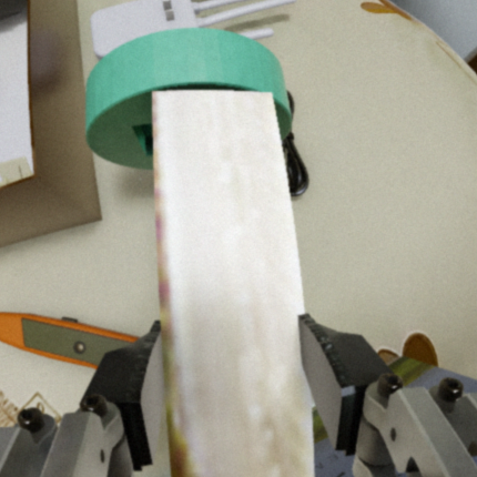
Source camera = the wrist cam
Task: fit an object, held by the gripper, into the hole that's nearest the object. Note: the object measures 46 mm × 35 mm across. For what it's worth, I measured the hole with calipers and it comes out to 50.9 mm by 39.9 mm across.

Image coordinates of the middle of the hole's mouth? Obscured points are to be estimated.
[189, 136]
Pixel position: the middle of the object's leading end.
[208, 116]
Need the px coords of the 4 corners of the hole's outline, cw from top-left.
[131, 126], [242, 115], [238, 147], [146, 156]
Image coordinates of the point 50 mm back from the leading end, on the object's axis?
[218, 224]
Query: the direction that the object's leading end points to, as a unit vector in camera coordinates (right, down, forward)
[-0.07, -0.99, 0.10]
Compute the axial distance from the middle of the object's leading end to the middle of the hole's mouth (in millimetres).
6.5 mm
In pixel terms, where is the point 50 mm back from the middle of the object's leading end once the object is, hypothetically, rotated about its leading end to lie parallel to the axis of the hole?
[219, 229]
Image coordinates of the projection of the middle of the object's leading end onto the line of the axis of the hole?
[190, 148]
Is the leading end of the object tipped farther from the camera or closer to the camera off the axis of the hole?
Farther
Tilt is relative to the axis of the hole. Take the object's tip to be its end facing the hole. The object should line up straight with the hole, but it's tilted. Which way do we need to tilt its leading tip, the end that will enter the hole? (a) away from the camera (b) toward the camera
b
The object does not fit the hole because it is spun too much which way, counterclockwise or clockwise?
clockwise
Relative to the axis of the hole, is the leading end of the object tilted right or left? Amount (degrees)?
Right, 1 deg
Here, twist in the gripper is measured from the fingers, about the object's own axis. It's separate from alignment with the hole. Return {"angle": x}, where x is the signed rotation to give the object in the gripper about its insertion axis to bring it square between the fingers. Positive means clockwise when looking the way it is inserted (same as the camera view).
{"angle": -7}
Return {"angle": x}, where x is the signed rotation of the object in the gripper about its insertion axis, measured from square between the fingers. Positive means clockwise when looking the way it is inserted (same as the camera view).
{"angle": 7}
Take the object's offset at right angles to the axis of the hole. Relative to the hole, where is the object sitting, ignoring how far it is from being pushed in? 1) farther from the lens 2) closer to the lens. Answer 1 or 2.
2
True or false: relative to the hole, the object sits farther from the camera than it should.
False
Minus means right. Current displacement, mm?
-9.5 mm
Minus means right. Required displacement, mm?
9.5 mm
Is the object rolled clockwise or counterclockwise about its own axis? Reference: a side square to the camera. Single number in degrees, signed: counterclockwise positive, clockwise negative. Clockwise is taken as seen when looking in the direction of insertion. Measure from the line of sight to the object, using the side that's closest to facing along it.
-9
